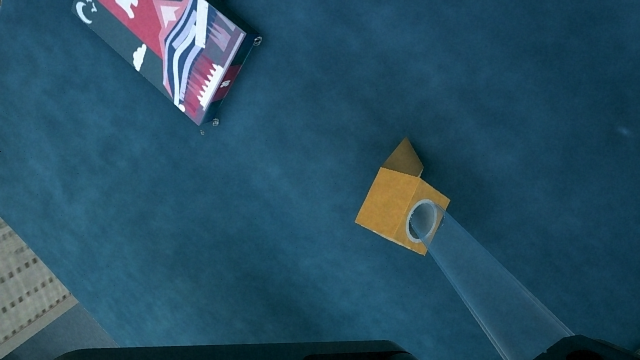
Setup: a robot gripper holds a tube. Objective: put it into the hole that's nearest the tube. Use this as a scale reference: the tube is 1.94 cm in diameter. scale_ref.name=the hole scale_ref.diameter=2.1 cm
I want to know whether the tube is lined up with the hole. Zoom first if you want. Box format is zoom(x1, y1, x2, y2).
zoom(400, 130, 620, 350)
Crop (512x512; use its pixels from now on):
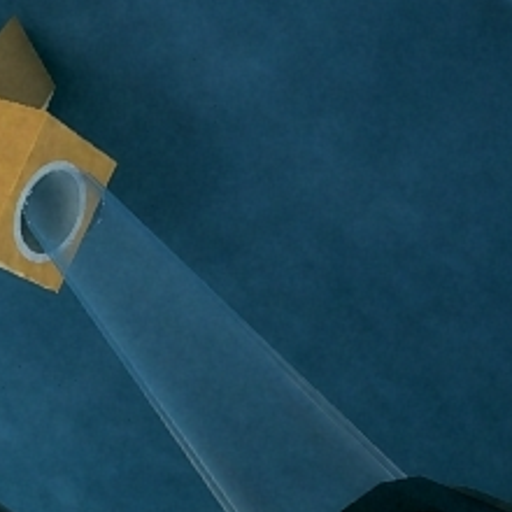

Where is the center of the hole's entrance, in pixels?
[50, 211]

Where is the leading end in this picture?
[64, 205]

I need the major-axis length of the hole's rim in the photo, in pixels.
87 px

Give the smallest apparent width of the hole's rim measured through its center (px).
55 px

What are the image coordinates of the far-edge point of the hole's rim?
[76, 221]

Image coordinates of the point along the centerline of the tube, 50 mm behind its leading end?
[132, 286]

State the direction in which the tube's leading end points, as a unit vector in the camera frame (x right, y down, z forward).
[-0.02, -0.22, 0.98]

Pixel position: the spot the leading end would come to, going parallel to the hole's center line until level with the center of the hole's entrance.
[45, 199]

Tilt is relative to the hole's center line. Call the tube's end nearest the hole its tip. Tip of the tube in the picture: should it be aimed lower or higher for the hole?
lower

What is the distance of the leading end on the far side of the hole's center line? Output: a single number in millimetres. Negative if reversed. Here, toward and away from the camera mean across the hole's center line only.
-4

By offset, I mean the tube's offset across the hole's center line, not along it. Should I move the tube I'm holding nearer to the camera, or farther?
I should move it farther.

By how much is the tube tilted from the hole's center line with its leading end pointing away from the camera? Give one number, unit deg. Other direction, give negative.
+33
